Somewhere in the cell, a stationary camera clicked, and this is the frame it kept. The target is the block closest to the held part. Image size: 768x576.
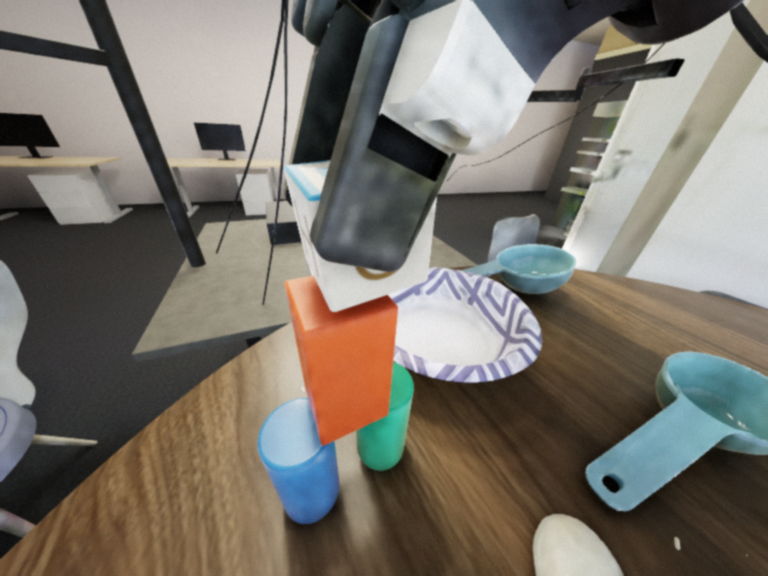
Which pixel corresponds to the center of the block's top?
(338, 292)

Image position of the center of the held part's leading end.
(363, 270)

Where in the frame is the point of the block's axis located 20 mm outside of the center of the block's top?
(334, 233)

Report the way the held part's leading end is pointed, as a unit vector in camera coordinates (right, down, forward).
[0.02, 0.78, 0.62]

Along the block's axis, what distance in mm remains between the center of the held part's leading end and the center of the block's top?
6.2 mm

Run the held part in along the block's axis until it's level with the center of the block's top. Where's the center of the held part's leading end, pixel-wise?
(363, 286)

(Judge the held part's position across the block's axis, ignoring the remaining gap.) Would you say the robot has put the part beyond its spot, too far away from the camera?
Yes

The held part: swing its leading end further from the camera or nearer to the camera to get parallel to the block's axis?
nearer

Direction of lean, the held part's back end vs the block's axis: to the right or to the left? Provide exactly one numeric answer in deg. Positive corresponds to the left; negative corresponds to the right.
4

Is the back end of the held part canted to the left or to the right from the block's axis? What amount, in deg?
left, 4°

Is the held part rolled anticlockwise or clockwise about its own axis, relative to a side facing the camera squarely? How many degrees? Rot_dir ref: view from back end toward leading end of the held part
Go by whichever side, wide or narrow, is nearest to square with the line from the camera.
anticlockwise, 20°
